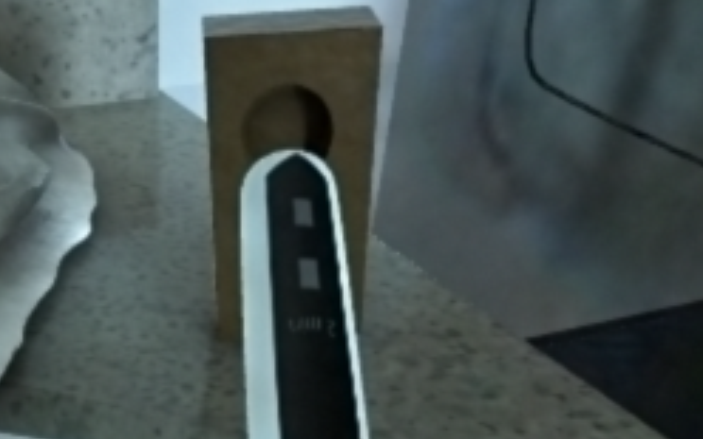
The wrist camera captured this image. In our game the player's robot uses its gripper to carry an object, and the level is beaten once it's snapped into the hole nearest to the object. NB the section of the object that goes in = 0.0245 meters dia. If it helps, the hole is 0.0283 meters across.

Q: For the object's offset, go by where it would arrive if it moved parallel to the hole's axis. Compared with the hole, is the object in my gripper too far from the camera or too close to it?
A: It's too close to the camera.
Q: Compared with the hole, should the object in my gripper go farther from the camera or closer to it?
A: It should go farther from the camera.
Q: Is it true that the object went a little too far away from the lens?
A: No
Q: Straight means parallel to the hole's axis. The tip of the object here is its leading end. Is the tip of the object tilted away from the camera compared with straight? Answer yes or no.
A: no
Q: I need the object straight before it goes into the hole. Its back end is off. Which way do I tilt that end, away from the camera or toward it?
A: Toward the camera.
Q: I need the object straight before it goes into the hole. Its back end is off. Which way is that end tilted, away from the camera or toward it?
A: Away from the camera.
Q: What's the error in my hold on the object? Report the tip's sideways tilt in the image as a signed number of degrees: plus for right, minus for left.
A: 6°
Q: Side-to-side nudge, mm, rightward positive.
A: 3 mm
